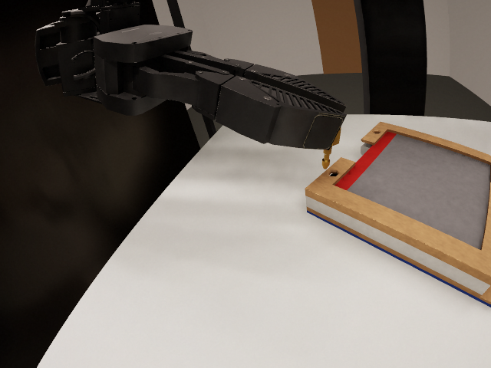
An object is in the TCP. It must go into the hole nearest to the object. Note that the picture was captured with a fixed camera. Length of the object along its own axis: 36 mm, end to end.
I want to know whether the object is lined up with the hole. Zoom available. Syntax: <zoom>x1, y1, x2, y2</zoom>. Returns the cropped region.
<zoom>270, 120, 370, 220</zoom>
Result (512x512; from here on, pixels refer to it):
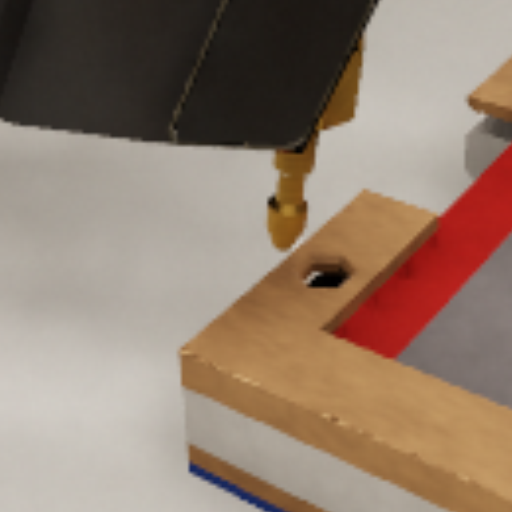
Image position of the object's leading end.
(282, 247)
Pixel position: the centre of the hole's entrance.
(324, 271)
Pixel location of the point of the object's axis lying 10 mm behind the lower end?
(290, 190)
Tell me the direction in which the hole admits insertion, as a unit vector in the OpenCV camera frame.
[0.22, 0.79, 0.57]
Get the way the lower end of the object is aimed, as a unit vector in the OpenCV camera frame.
[0.07, 0.78, 0.62]
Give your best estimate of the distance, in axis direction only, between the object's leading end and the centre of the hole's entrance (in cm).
0.82 cm
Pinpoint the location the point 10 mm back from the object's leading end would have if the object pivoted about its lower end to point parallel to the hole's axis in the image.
(279, 189)
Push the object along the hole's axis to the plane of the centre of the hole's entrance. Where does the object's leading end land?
(284, 292)
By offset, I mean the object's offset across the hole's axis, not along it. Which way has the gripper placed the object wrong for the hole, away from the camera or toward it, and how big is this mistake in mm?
Toward the camera, 5.5 mm.
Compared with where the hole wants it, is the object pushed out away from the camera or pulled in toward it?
Pulled in
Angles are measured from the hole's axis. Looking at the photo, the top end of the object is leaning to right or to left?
right
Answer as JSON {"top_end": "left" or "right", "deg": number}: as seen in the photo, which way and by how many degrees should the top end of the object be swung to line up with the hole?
{"top_end": "left", "deg": 9}
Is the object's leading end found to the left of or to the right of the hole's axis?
left
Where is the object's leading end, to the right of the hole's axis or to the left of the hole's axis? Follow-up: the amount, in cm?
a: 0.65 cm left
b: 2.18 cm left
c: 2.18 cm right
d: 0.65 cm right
a
